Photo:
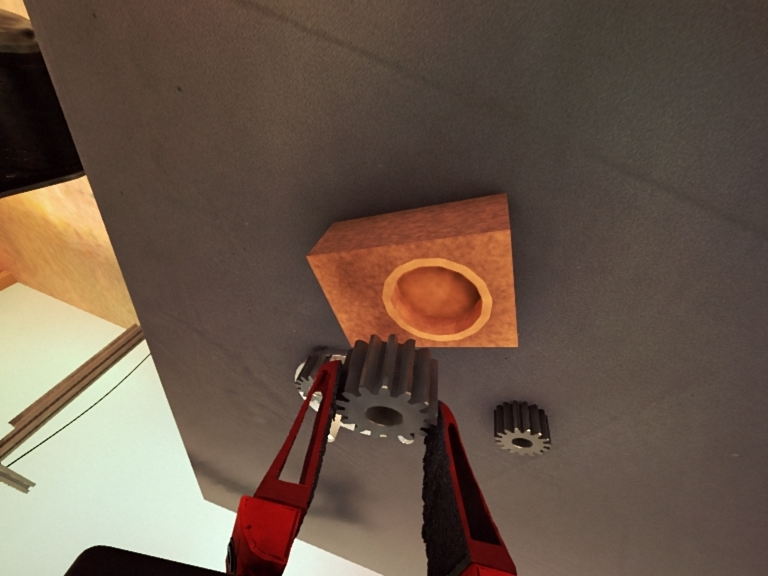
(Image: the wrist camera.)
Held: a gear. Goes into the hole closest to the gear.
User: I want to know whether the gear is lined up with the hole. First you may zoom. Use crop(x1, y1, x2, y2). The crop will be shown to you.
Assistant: crop(270, 190, 550, 470)
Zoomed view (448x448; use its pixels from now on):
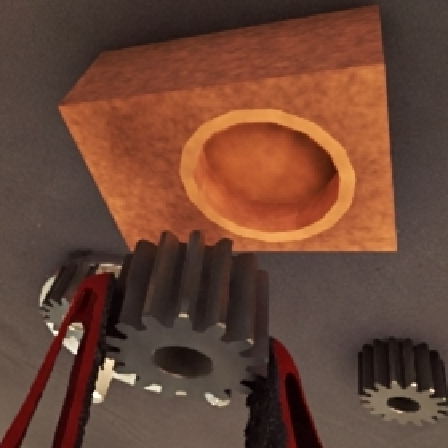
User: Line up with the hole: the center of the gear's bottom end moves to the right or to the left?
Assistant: Right
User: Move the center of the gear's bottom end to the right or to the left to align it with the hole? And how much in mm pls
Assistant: Right, 12.9 mm
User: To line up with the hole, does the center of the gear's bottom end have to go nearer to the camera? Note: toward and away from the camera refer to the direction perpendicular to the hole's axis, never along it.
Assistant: Yes
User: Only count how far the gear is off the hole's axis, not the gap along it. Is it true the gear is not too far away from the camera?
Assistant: No
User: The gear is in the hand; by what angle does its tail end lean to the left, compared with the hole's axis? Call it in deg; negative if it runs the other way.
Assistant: -7
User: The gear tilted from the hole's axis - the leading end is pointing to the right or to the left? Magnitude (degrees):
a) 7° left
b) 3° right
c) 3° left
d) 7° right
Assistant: a
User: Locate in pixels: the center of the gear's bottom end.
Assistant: [195, 278]
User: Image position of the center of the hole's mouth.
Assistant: [263, 181]
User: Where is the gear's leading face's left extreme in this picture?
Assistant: [122, 265]
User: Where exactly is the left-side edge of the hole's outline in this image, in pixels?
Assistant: [193, 163]
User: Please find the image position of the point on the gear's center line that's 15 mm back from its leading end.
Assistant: [187, 325]
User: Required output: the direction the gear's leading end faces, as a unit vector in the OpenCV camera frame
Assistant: [0.15, -0.64, 0.76]
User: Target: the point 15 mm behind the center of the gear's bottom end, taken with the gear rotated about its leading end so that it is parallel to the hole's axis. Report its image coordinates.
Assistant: [181, 324]
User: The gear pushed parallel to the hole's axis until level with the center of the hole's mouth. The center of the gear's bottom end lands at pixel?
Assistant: [220, 191]
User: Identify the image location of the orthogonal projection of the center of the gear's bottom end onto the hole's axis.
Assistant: [245, 271]
